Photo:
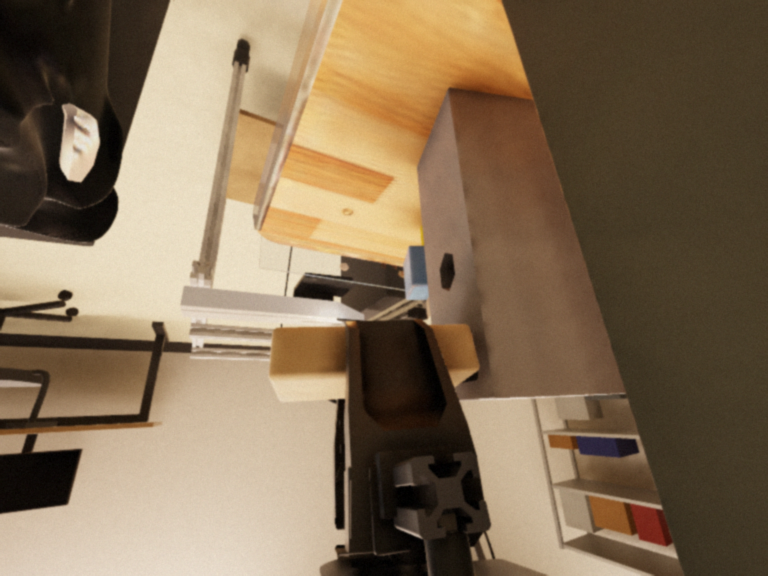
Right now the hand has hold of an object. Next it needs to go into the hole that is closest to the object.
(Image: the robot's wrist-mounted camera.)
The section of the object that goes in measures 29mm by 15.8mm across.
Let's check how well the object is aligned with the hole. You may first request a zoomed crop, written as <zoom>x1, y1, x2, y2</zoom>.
<zoom>220, 210, 570, 560</zoom>
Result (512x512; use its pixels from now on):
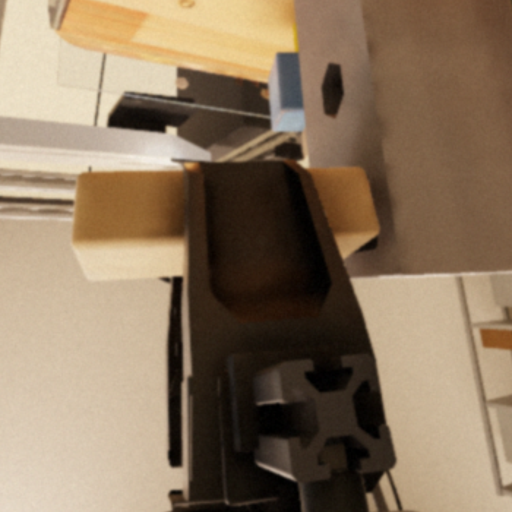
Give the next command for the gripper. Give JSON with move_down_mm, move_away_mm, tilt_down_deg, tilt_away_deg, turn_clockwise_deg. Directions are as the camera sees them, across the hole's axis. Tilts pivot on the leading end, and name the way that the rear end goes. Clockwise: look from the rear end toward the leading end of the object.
{"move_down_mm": -0.4, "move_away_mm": 8.6, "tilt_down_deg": -1, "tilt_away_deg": 0, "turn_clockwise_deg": 11}
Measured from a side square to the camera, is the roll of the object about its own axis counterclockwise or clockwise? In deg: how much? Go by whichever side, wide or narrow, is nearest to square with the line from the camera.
18° counterclockwise
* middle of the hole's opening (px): [346, 218]
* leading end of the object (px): [350, 219]
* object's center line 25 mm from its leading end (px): [248, 223]
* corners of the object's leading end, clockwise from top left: [367, 164], [384, 233], [336, 267], [324, 209]
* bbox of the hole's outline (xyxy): [323, 171, 378, 257]
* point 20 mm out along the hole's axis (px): [271, 219]
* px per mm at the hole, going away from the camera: 1.6
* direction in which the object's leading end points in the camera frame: [0.98, 0.01, 0.19]
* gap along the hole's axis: 2.8 mm
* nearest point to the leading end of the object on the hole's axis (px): [336, 218]
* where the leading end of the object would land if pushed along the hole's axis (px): [361, 219]
